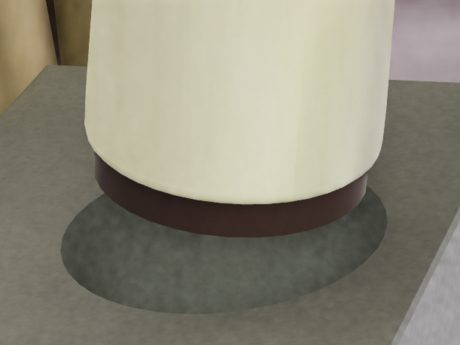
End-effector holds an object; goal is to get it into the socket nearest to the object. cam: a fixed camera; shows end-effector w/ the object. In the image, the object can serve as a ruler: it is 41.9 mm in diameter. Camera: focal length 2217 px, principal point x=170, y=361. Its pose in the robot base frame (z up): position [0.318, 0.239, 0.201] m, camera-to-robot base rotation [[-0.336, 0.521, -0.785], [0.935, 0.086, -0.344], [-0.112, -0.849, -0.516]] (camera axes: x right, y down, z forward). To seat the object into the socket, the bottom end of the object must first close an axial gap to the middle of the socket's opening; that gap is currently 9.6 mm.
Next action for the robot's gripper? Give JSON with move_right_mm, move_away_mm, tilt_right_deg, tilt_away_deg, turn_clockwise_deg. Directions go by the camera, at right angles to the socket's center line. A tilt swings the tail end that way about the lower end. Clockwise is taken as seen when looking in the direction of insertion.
{"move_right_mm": -2.0, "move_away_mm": 1.0, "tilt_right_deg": -9, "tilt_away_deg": 0, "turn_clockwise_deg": 0}
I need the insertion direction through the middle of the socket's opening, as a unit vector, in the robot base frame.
[0.00, 0.00, -1.00]
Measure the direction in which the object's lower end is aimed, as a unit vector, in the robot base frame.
[0.05, -0.15, -0.99]
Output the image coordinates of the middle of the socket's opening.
x=223, y=230
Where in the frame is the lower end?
x=230, y=173
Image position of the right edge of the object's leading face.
x=366, y=177
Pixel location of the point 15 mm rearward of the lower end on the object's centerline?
x=237, y=76
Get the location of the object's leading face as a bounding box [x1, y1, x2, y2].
[94, 114, 365, 237]
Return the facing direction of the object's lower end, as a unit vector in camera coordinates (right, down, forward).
[-0.05, 0.85, 0.52]
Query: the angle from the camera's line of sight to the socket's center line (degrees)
62
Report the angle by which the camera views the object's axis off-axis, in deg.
64
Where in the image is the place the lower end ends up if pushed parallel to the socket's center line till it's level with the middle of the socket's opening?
x=236, y=232
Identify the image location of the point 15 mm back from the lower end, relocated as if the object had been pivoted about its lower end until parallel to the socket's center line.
x=219, y=76
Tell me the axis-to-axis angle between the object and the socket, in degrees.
9
